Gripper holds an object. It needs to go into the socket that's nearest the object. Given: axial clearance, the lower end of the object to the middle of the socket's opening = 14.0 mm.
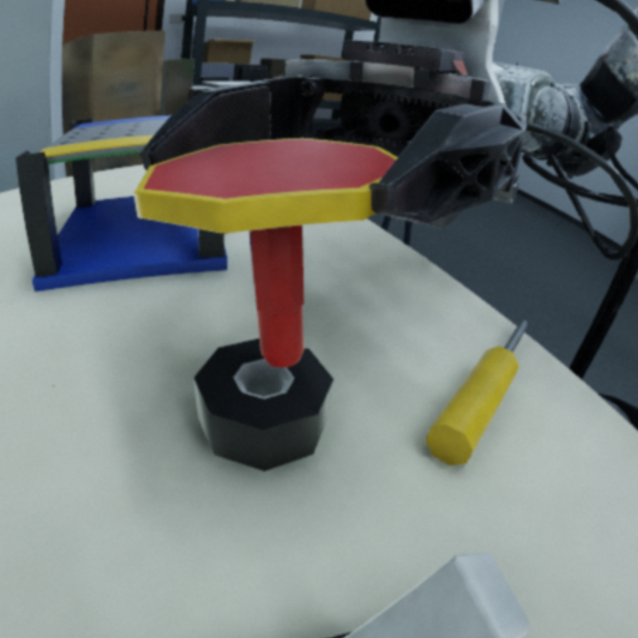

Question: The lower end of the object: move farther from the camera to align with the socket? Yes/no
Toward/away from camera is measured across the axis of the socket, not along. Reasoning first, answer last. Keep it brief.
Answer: Leading end at (283, 357), socket at (263, 377)
Gap along the axis ≈ 14.0 mm
Pushed straight in, it lands at (281, 391)
Its miss has a component of 12.9 px closer to the camera
Scale that way ≈ 2.01 px/mm
Offset = 12.9 / 2.01 = 6.4 mm
So: yes

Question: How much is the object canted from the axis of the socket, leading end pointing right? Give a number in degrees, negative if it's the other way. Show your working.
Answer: Leading end at (283, 357)
50 mm back along its center line: (274, 195)
If it were straight, that would be at (297, 195)
The difference has a component of 22.9 px left
At about 4.11 px/mm, that's 22.9 / 4.11 = 5.6 mm
Its top leans asin(5.6 / 50) = 6° that way, so its leading end points right
So: +6

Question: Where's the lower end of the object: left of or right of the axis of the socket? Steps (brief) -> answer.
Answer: Leading end at (283, 357), socket at (263, 377)
Gap along the axis ≈ 14.0 mm
Pushed straight in, it lands at (281, 391)
Its miss has a component of 17.8 px right
Scale that way ≈ 3.03 px/mm
Offset = 17.8 / 3.03 = 5.9 mm
So: right

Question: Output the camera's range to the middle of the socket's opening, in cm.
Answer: 14.7 cm
